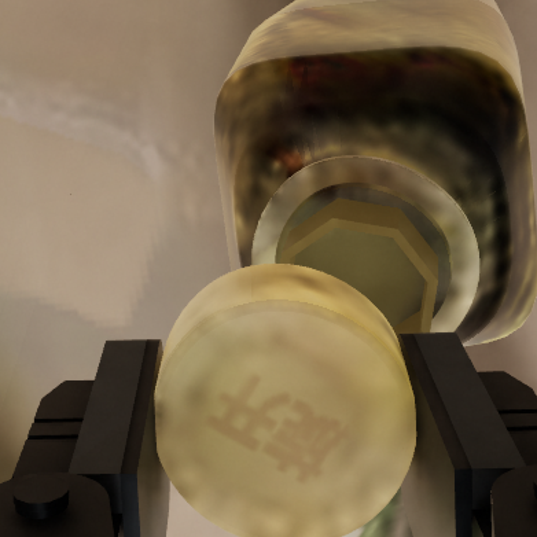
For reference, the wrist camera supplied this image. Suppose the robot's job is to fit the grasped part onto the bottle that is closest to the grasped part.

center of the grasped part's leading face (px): (281, 378)
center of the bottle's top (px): (354, 296)
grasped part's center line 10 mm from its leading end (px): (286, 407)
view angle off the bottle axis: 21°
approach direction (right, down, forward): [0.23, -0.17, 0.96]
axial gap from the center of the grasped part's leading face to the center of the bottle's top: 34.9 mm
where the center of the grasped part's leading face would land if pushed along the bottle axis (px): (310, 279)
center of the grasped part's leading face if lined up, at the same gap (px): (335, 400)
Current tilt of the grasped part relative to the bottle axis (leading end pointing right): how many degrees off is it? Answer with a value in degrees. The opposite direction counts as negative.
-9
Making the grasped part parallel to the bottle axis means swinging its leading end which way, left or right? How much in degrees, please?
right, 9°
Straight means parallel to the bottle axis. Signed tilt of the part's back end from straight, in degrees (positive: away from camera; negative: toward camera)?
-8°
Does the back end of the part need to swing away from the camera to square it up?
Yes
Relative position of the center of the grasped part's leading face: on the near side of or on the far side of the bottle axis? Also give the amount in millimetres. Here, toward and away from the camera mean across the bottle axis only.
near side, 0.8 mm
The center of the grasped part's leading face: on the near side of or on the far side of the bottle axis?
near side
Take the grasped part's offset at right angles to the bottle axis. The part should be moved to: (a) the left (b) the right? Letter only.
b
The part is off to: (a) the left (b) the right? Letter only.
a
